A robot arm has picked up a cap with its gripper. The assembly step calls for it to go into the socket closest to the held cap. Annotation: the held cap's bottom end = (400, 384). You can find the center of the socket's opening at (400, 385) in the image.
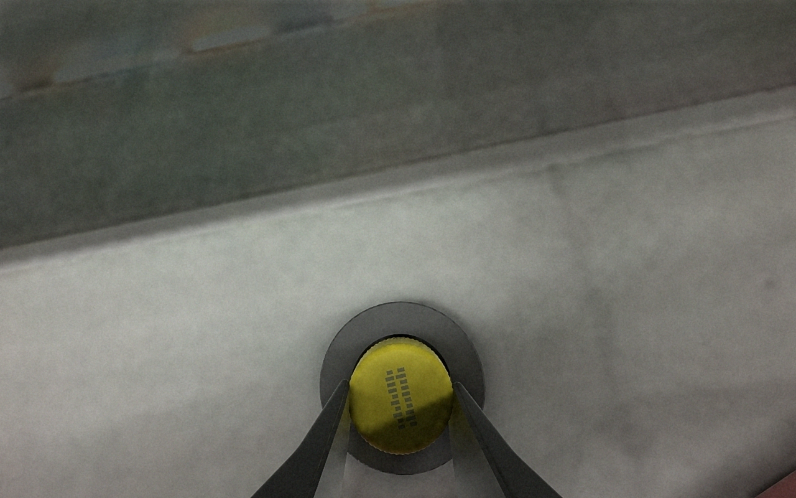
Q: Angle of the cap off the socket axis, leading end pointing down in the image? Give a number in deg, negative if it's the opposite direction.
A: 0
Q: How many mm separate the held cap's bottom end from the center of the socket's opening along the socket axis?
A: Can't tell exactly when looking along the axis: probably 0 to 10 mm. A side view would settle it.
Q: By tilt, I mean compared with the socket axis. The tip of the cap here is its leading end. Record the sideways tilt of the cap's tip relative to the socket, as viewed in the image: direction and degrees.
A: Left, 5°
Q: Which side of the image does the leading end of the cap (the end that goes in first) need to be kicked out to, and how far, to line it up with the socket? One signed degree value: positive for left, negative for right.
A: -5°
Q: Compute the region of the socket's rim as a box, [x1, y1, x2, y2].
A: [351, 334, 451, 439]
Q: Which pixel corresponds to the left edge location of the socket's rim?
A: (350, 384)
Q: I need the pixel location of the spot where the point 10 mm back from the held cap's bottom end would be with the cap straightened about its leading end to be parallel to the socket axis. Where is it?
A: (397, 391)
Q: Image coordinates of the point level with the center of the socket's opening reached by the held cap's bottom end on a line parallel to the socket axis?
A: (400, 384)
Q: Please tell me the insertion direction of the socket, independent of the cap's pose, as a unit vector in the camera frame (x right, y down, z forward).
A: [0.08, 0.15, 0.99]
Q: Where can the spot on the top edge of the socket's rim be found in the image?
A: (400, 333)
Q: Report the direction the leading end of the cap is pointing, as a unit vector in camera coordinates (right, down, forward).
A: [0.00, 0.14, 0.99]
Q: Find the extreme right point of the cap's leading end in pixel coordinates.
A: (447, 384)
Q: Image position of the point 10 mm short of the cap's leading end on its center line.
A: (400, 391)
